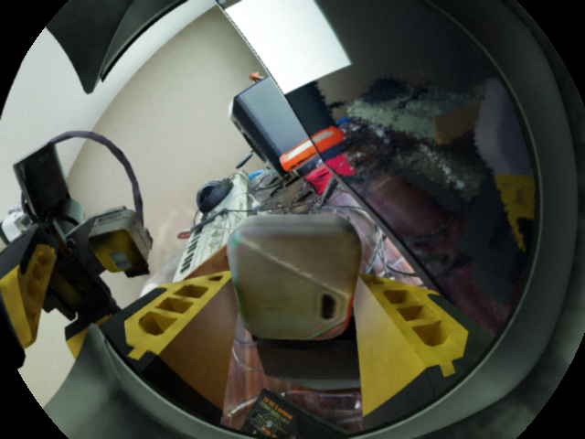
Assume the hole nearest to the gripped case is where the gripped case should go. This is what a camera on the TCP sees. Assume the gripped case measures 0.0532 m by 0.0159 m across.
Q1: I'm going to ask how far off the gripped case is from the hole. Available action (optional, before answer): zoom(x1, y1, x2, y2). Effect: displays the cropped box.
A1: zoom(120, 89, 470, 439)
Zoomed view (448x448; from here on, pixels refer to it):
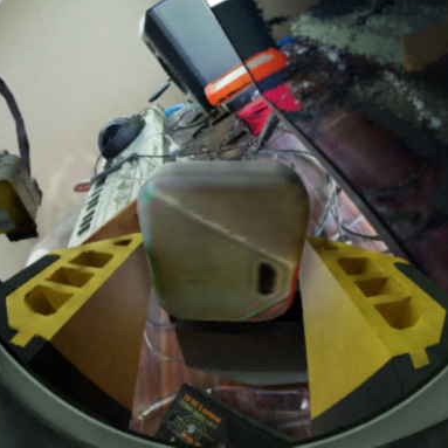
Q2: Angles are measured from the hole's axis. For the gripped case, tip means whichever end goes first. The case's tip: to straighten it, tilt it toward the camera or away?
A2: Away, by 7°.
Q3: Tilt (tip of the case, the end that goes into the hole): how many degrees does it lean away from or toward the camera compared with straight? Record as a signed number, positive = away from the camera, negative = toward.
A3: -7°
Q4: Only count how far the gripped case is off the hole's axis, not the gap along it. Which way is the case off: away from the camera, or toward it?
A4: toward
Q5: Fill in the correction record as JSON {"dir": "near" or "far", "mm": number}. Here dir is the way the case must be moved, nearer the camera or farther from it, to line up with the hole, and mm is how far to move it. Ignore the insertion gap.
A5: {"dir": "far", "mm": 12.1}
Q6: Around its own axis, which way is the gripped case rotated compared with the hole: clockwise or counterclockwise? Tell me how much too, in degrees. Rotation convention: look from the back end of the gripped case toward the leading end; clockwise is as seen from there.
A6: counterclockwise, 3 deg
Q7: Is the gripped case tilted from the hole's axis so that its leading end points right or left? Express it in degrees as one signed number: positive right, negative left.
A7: 3
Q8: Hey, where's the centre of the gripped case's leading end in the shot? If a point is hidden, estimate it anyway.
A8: [224, 309]
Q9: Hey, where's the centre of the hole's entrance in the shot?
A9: [295, 305]
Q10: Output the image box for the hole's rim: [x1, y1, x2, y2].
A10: [234, 289, 354, 319]
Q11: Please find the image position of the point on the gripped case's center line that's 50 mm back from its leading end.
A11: [223, 209]
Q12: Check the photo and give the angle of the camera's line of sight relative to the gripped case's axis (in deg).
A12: 38 deg
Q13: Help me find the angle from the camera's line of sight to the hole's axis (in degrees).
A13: 34 deg
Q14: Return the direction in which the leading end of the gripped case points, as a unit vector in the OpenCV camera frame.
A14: [0.01, 0.93, 0.38]
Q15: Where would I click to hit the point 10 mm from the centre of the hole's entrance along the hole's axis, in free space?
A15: [300, 293]
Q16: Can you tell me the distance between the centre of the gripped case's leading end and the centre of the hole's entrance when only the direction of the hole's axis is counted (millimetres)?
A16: 4.6 mm
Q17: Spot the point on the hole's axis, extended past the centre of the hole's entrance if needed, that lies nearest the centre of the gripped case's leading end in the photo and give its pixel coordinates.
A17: [297, 300]
